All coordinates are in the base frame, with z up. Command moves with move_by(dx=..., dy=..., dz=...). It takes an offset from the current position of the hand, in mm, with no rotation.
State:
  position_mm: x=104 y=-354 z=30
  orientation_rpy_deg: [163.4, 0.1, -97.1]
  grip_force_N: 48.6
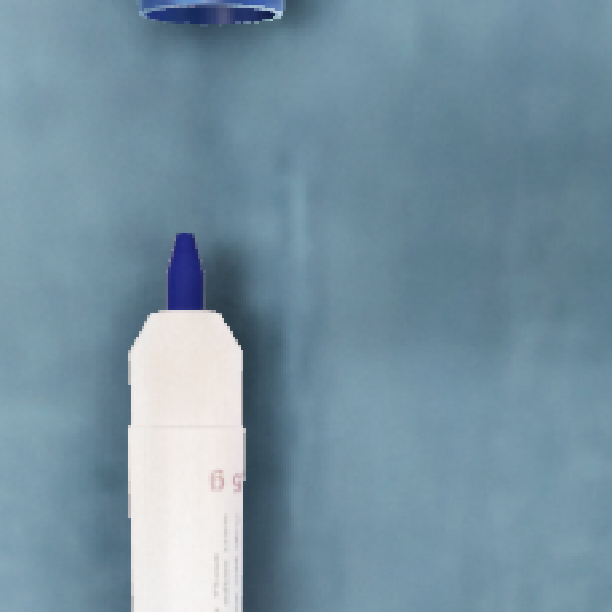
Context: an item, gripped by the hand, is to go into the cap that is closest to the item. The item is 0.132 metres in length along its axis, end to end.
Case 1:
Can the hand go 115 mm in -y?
move_by(dx=0, dy=-115, dz=0)
